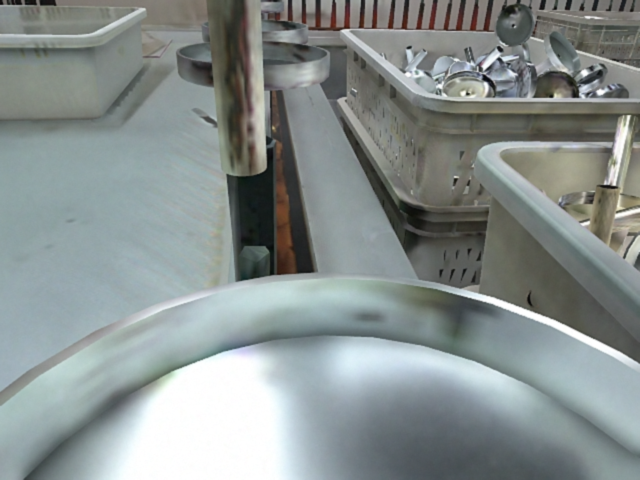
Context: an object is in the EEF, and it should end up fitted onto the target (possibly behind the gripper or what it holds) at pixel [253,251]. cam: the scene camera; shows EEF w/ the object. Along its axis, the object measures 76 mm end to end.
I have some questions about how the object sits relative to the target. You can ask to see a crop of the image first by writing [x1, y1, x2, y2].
[120, 40, 380, 300]
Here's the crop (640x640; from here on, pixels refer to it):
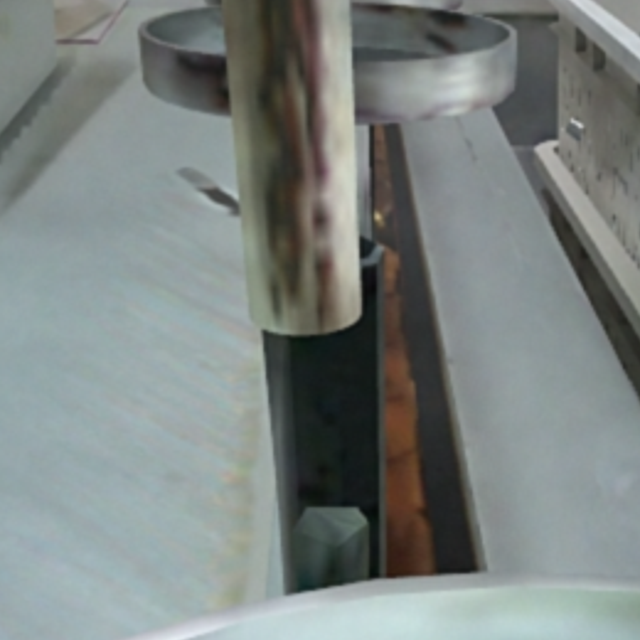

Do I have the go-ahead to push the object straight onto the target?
Not yet. Move the object 1.6 mm right and 7.8 mm toward the camera. Then guide it straight on.

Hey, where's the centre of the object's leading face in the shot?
(305, 312)

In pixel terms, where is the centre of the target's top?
(329, 519)

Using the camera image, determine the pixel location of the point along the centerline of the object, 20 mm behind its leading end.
(294, 131)

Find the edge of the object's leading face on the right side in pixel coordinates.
(361, 310)

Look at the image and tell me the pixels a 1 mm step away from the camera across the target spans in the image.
4.4

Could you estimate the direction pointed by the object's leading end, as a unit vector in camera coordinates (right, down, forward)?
[-0.02, 0.86, 0.52]

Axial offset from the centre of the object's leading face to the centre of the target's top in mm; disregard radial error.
22.3 mm

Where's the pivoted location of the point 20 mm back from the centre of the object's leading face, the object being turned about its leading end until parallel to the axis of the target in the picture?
(296, 130)

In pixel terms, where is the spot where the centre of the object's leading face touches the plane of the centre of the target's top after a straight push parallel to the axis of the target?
(314, 487)
